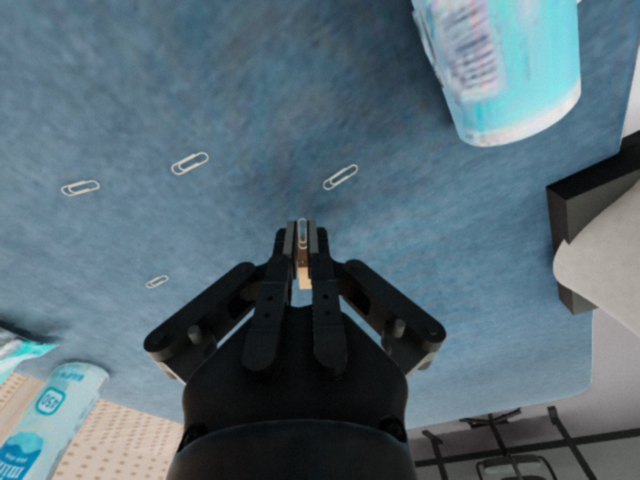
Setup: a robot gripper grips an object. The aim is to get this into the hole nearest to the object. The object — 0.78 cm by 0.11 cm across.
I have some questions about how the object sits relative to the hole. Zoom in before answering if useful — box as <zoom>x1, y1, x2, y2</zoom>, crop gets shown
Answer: <zoom>260, 180, 360, 280</zoom>
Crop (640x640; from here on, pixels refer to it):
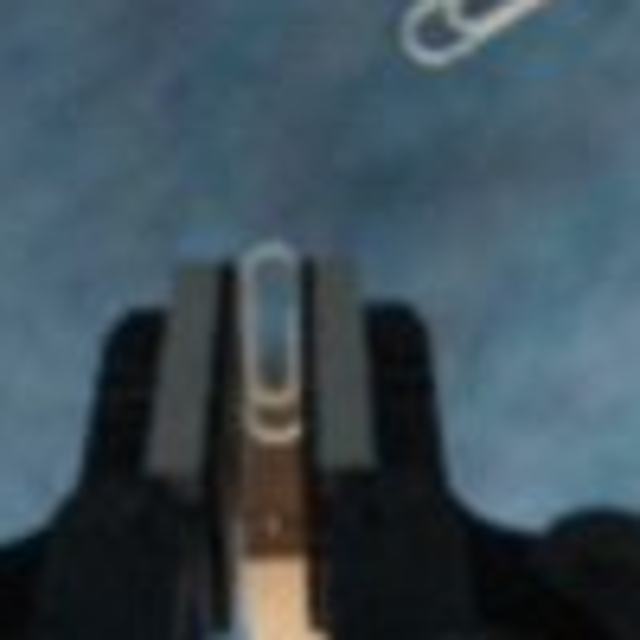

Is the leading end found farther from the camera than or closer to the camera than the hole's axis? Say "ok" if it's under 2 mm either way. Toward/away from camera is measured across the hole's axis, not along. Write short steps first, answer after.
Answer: Leading end at (277, 439), hole at (308, 522)
Gap along the axis ≈ 9.6 mm
Pushed straight in, it lands at (282, 498)
Its miss has a component of 26.2 px farther from the camera
Scale that way ≈ 5.7 px/mm
Offset = 26.2 / 5.7 = 4.6 mm
Answer: farther

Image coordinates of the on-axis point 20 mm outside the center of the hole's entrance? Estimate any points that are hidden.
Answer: (300, 396)

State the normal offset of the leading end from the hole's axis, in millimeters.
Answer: 5.5 mm
